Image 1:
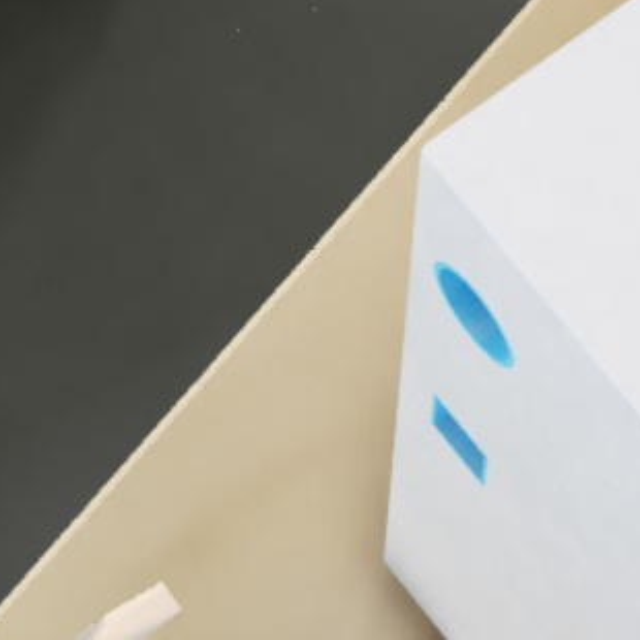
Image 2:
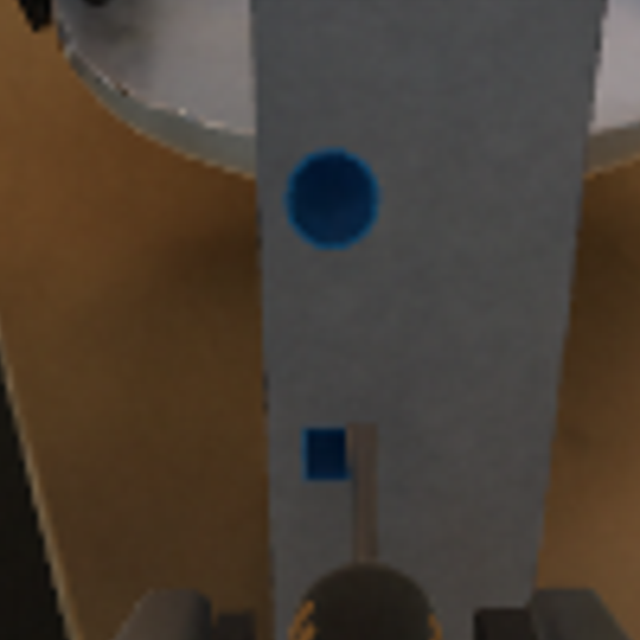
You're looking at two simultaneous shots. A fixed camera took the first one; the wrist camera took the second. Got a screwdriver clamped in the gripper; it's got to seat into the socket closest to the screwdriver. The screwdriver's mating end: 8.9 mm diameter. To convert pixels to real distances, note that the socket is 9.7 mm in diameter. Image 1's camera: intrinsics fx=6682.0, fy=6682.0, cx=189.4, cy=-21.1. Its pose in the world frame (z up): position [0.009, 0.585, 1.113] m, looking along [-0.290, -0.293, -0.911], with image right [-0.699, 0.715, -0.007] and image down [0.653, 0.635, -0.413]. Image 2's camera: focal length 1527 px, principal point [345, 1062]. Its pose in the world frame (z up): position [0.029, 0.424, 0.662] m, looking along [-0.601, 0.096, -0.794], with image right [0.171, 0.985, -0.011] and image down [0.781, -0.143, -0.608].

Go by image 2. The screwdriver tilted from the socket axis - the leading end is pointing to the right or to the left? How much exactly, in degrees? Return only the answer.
right, 1 degree

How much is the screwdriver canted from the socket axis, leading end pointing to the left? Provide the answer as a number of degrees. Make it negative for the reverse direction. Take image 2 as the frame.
-1

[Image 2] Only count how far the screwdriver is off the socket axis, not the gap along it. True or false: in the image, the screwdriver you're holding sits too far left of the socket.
False

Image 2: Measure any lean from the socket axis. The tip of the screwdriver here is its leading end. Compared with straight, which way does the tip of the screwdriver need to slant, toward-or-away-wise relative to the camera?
Toward the camera

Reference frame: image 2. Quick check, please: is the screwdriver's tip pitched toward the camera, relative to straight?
No

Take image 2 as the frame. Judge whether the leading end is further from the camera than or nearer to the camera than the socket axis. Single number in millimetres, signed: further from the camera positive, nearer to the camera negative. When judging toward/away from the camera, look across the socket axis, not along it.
8.2

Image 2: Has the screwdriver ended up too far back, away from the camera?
Yes

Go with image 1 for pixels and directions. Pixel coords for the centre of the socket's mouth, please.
[473, 314]

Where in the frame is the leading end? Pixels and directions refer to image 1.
[171, 597]

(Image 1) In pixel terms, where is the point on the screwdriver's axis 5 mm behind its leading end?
[123, 627]

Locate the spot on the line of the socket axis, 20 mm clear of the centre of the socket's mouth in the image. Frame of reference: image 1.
[287, 448]

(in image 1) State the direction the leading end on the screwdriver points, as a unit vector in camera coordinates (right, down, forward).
[0.80, -0.48, 0.35]

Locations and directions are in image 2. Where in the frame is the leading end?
[362, 426]

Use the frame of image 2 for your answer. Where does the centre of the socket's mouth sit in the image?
[332, 200]

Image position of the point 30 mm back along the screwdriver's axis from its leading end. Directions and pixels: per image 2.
[365, 563]

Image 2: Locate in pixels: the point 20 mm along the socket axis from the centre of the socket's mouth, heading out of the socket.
[335, 284]

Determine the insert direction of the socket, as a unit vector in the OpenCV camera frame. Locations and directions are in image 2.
[-0.02, -0.79, 0.61]

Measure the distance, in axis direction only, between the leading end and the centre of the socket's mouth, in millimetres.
34.1 mm

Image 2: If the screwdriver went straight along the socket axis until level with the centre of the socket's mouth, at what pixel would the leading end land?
[354, 272]

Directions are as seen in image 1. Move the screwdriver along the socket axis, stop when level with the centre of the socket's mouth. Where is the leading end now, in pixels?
[488, 370]

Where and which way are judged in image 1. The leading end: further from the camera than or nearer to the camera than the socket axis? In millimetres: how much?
further, 7.1 mm
